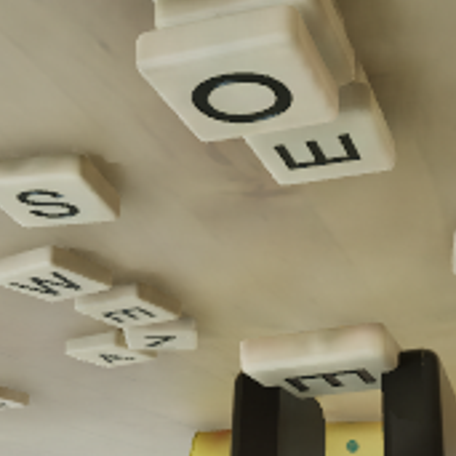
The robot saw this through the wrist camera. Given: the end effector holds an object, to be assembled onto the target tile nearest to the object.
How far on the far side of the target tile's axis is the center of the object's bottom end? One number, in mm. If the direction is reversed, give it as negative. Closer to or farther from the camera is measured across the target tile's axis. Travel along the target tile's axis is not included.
-0.3
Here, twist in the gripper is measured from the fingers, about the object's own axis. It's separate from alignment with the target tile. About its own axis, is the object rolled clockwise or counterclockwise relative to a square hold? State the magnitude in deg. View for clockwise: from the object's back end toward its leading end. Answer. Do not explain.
1° clockwise
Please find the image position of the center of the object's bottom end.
(328, 348)
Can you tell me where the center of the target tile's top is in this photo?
(320, 152)
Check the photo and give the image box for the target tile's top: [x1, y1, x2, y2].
[233, 109, 398, 189]
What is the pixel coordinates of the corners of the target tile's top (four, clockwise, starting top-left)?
(233, 131), (370, 109), (398, 171), (278, 189)
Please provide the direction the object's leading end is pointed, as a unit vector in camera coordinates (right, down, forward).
[-0.06, -0.96, 0.28]
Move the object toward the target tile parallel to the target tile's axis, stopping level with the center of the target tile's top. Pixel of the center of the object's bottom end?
(321, 151)
